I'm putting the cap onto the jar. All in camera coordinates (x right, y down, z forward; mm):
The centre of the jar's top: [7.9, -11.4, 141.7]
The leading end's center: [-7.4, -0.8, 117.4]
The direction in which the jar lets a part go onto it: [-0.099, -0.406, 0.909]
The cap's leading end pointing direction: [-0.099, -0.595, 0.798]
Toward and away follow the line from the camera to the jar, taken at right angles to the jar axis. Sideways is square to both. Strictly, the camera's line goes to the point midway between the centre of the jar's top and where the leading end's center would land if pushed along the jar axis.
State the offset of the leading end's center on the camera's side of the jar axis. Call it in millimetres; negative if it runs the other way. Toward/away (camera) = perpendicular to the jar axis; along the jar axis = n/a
4.7
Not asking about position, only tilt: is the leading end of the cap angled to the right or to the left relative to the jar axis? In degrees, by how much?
3 degrees right
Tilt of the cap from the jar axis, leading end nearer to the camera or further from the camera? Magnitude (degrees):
12 degrees nearer
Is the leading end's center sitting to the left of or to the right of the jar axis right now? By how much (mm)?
17.3 mm left
